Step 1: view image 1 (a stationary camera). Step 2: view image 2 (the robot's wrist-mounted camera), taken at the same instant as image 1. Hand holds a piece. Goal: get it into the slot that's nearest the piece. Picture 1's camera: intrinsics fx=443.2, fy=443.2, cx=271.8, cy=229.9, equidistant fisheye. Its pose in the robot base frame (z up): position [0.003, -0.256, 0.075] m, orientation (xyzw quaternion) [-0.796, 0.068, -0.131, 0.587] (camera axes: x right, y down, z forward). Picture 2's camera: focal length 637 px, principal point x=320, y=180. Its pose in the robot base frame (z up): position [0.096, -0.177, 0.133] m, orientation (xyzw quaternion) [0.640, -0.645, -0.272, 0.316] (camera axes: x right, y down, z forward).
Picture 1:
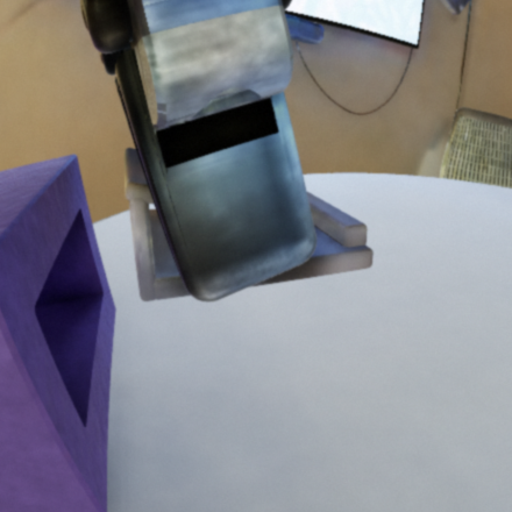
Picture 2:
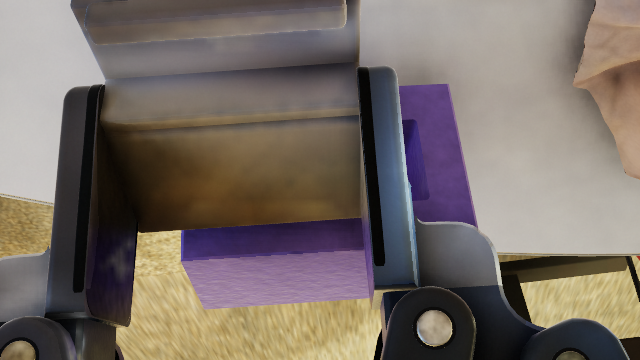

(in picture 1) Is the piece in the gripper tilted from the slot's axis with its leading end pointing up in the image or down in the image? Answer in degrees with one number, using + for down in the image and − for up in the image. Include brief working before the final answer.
Leading end at x=127, y=210
30 mm back along its center line: x=272, y=196
If it were straight, that would be at x=274, y=182
The difference has a component of 11.9 px down in the image
At about 4.81 px/mm, that's 11.9 / 4.81 = 2.5 mm
Its back end leans asin(2.5 / 30) = 5° that way, so its leading end points up in the image
Answer: -5
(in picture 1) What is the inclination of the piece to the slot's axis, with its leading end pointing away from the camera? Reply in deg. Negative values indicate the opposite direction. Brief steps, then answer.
Leading end at x=127, y=210
30 mm back along its center line: x=272, y=196
If it were straight, that would be at x=274, y=182
The difference has a component of 3.3 px away from the camera
At about 1.15 px/mm, that's 3.3 / 1.15 = 2.9 mm
Its back end leans asin(2.9 / 30) = 6° that way, so its leading end points towards the camera
Answer: -6
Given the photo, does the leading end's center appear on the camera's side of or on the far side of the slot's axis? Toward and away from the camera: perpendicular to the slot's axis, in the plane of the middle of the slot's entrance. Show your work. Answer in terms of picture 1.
Picture 1: leading end at x=127, y=210, slot at x=78, y=298
Picture 2: leading end at x=251, y=183, slot at x=325, y=163
Let g be the gap along the axis, d the offset away from picture 1's camera, and s the offset downward in picture 1
s ≈ -14.0 mm
In picture 1 it looks 12.7 mm out along the axis: 0.97 g + 0.24 d + 0.02 s = 12.7
In picture 2 it looks -14.0 mm across the axis (right is positive): -0.98 d + 0.19 s = -14.0
Solving: g = 10.5 mm, d = 11.6 mm
Answer: Far side
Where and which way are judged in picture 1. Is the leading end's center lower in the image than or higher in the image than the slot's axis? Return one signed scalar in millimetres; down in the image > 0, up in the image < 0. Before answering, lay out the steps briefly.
Leading end at x=127, y=210, slot at x=78, y=298
Gap along the axis ≈ 10.5 mm
Pushed straight in, it lands at x=77, y=220
Its miss has a component of 76.1 px up in the image
Scale that way ≈ 5.43 px/mm
Offset = 76.1 / 5.43 = 14.0 mm
Answer: -14.0
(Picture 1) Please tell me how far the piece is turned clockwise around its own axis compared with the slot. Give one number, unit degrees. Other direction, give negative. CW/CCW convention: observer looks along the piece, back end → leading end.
1
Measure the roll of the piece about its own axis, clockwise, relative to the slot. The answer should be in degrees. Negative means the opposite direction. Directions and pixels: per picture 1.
1
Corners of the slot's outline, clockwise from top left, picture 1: x=80, y=207, x=103, y=292, x=85, y=430, x=33, y=309
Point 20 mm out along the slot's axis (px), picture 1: x=190, y=276
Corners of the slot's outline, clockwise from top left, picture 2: x=224, y=128, x=416, y=119, x=430, y=199, x=225, y=212
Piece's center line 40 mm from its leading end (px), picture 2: x=216, y=36
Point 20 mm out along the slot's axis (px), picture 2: x=329, y=114
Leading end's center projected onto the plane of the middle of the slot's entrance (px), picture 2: x=254, y=205
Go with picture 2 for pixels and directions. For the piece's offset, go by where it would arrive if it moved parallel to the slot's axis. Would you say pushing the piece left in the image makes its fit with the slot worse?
Yes
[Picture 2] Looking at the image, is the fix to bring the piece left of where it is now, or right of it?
The fix is to bring it right.
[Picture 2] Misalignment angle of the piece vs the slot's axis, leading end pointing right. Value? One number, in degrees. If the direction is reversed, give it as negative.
4
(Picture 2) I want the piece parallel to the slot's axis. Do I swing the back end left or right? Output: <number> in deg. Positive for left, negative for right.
-4
